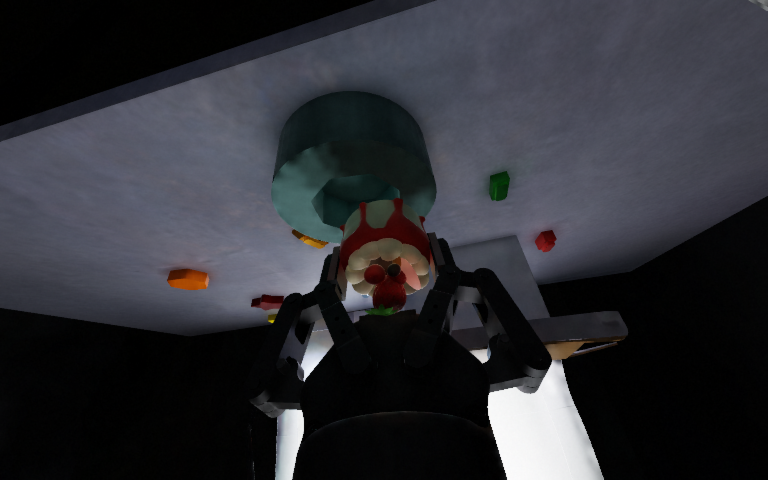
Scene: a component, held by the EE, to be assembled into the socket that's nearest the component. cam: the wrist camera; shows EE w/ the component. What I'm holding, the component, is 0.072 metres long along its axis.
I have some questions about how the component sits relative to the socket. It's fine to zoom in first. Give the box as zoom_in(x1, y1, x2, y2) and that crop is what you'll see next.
zoom_in(200, 130, 480, 410)
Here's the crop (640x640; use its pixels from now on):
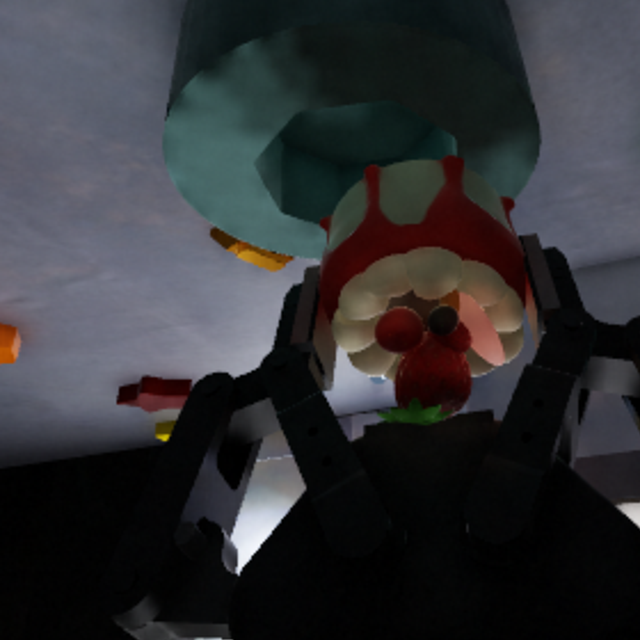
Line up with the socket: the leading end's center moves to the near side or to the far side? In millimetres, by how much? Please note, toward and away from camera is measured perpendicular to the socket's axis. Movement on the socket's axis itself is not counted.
Near side, 13.0 mm
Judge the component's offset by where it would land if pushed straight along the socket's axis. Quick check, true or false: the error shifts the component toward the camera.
False
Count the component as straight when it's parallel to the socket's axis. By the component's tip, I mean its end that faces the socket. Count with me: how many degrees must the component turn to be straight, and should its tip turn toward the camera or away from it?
18.3 degrees, toward the camera.
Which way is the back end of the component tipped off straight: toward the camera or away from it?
The back end is tipped toward the camera.
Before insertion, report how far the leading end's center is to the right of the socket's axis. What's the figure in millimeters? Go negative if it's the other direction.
18.6
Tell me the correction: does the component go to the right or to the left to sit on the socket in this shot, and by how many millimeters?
To the left, 18.6 millimeters
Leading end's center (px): (418, 237)
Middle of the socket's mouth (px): (359, 175)
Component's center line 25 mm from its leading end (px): (422, 289)
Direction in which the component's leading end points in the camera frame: [-0.06, -0.67, 0.74]
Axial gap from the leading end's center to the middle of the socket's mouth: 19.4 mm
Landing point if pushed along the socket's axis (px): (413, 192)
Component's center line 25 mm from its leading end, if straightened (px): (425, 302)
